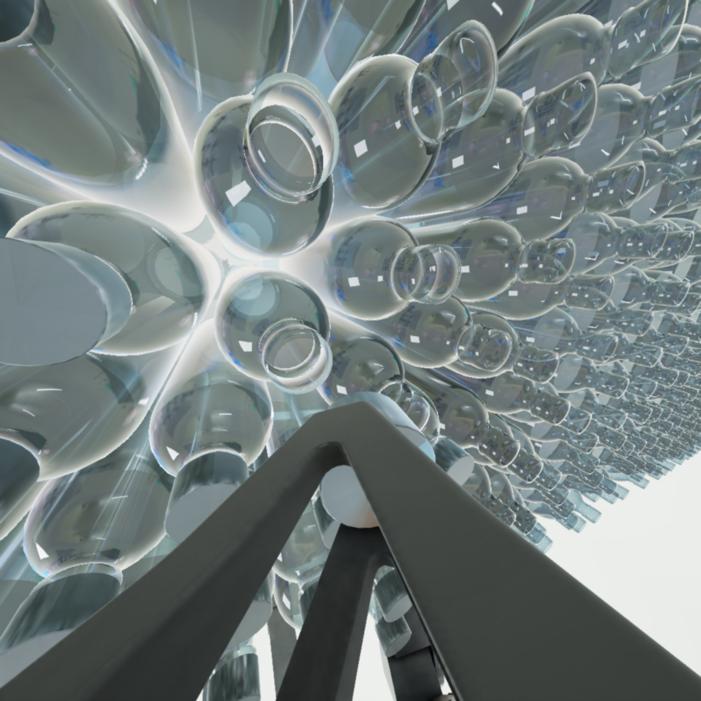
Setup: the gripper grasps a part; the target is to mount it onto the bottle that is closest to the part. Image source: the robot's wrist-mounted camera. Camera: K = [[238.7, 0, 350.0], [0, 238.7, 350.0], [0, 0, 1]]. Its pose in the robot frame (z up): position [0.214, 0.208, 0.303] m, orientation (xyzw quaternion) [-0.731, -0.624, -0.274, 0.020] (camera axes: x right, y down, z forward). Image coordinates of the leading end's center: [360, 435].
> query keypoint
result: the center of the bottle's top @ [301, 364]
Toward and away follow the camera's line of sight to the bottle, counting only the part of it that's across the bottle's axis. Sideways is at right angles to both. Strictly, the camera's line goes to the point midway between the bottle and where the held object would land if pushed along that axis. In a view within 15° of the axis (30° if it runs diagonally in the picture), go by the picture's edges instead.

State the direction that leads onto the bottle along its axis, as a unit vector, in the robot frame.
[0.00, 0.00, -1.00]
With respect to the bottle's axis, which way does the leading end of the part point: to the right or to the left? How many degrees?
right, 8°
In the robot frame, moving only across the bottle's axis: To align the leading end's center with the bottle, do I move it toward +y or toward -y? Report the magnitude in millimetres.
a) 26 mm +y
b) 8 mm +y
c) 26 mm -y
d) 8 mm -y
d
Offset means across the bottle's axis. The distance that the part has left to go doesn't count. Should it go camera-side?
Yes.
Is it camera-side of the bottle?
No.
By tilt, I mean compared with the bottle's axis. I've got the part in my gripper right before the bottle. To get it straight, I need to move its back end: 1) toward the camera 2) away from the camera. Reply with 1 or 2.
2
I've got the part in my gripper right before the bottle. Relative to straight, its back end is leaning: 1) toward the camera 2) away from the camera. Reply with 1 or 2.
1
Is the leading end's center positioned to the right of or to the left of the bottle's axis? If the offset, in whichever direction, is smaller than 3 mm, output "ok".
ok
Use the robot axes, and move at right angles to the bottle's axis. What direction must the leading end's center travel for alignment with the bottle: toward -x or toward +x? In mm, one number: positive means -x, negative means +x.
13
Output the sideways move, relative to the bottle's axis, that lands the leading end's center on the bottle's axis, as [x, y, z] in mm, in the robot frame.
[-12.8, -7.6, 0.0]
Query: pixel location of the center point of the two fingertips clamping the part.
[360, 456]
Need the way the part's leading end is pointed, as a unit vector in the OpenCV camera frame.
[-0.25, -0.28, 0.93]
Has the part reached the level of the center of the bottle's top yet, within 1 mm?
no
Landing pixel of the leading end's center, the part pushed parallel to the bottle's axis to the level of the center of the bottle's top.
[325, 388]
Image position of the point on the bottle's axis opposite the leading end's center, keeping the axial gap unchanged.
[331, 406]
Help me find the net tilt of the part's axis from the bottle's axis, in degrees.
11°
